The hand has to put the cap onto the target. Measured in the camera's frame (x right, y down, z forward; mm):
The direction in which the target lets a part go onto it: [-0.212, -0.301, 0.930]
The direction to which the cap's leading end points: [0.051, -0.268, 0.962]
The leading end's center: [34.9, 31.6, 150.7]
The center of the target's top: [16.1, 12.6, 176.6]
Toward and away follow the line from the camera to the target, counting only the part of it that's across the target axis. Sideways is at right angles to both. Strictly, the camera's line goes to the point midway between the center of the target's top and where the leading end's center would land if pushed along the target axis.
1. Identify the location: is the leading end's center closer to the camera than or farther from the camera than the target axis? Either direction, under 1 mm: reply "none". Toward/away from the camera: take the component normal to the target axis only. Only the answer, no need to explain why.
farther

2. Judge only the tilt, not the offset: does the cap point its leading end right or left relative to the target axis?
right

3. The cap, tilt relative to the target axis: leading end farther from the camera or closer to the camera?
farther

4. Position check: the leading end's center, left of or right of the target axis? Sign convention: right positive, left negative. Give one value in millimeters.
3
